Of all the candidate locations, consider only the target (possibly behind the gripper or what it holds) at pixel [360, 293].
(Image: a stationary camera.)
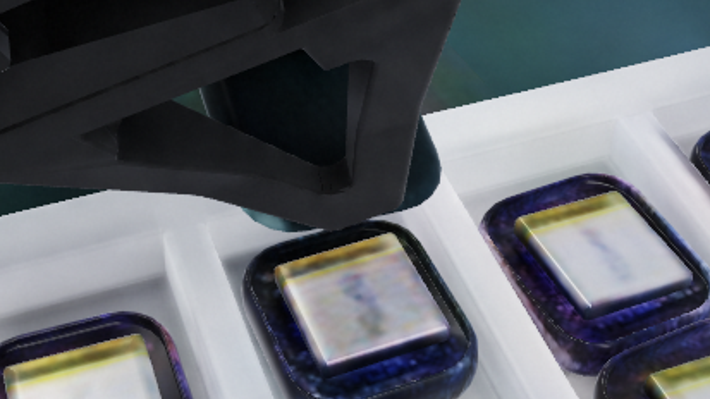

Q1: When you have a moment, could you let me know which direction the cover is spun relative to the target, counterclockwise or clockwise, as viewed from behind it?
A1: Clockwise
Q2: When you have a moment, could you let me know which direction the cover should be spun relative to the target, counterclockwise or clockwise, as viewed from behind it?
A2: Counterclockwise
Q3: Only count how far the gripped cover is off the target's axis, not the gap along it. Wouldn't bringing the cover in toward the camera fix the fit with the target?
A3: Yes
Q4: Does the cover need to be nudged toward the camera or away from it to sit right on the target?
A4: Toward it
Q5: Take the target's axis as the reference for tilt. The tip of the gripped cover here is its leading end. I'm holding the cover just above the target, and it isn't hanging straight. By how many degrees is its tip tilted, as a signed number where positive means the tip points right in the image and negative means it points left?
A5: -6°
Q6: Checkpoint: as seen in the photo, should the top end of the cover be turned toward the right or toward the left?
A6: left
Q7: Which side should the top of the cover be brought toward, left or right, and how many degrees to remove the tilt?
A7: Left, 6°
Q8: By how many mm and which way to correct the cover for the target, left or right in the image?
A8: 6.8 mm right
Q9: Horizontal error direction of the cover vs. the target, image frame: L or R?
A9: L
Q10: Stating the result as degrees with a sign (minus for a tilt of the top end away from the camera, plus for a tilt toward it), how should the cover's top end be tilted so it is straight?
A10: -12°
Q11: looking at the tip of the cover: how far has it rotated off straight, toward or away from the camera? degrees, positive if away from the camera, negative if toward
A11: +12°
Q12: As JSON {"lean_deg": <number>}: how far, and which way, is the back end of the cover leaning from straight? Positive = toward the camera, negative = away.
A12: {"lean_deg": 12}
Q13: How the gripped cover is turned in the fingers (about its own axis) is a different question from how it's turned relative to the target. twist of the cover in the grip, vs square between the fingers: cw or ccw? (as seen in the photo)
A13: ccw
